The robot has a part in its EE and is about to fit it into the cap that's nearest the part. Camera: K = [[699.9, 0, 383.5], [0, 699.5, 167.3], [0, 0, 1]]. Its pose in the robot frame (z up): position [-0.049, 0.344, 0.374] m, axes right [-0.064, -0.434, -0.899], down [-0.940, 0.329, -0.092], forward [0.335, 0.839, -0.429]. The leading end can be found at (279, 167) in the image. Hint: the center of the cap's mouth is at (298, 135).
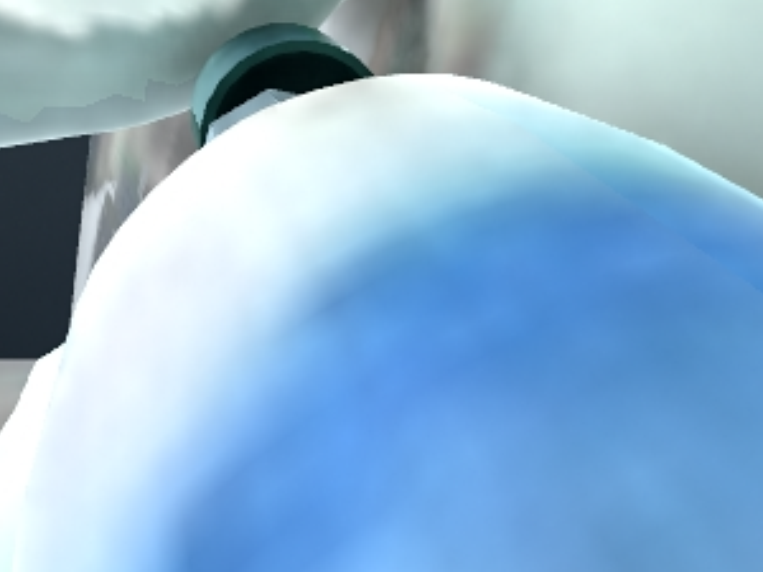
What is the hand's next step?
Move the part 4 mm right and 4 mm up in the image. Then slide it straight in.
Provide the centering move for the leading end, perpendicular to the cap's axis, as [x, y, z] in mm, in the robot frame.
[3.9, -3.6, -3.2]
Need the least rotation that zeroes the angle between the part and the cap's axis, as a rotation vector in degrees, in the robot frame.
[1, 0, 1]
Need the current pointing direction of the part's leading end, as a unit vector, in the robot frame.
[0.69, 0.73, -0.01]
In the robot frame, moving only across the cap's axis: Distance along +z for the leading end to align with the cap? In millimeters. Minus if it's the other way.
-3
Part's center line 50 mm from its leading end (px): (377, 346)
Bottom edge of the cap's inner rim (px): (303, 211)
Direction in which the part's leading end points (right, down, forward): [-0.35, -0.40, 0.85]
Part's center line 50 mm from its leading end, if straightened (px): (384, 341)
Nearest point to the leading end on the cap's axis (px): (303, 141)
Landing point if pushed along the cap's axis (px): (275, 160)
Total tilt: 1°
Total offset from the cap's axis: 6 mm
